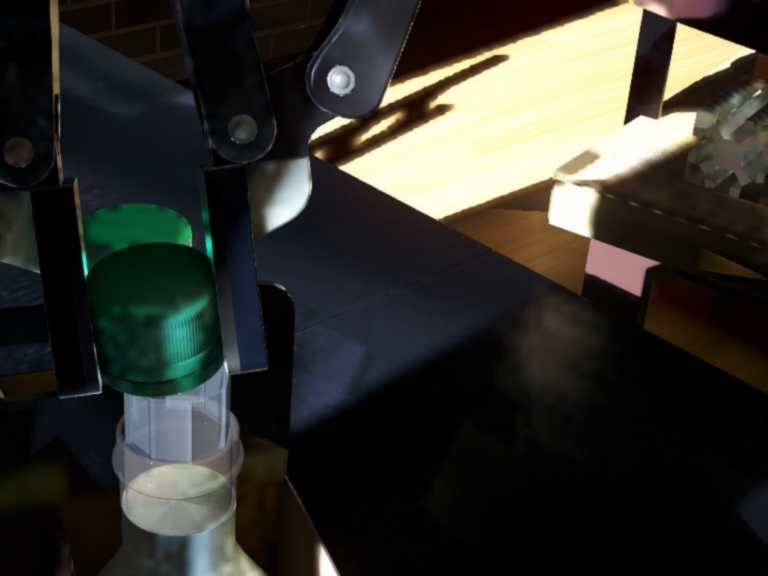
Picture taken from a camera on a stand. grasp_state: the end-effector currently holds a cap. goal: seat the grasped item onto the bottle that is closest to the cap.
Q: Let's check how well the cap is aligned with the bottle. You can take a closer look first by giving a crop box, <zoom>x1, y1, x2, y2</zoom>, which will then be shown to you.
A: <zoom>70, 210, 310, 450</zoom>
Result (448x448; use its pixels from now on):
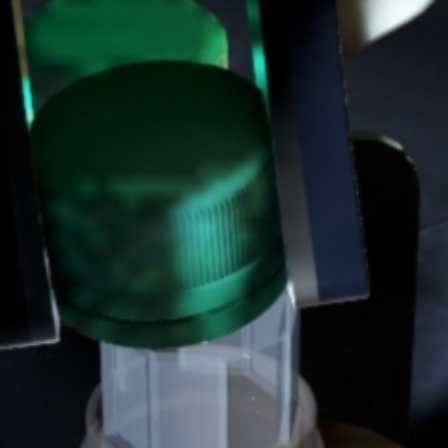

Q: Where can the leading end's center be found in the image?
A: (169, 267)

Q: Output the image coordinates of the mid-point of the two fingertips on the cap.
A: (174, 309)

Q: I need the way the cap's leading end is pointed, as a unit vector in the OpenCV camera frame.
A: [0.00, 0.80, 0.61]

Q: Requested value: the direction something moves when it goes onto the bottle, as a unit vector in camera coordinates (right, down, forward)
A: [-0.07, 0.87, 0.50]

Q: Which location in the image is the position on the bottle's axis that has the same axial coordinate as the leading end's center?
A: (199, 262)

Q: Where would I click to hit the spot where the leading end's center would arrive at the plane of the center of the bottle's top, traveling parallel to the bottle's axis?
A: (170, 314)

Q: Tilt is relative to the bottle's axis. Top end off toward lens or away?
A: toward

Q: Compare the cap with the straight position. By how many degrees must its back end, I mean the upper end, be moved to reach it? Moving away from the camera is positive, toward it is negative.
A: +7°

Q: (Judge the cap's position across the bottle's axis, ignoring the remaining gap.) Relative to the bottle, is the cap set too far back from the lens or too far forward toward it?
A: Too far forward toward the lens, 1 mm.

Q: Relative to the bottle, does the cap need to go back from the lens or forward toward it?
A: Back from the lens, 1 mm.

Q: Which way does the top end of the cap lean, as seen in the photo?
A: Left

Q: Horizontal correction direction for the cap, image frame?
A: right

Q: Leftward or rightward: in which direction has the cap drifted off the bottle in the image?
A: Leftward
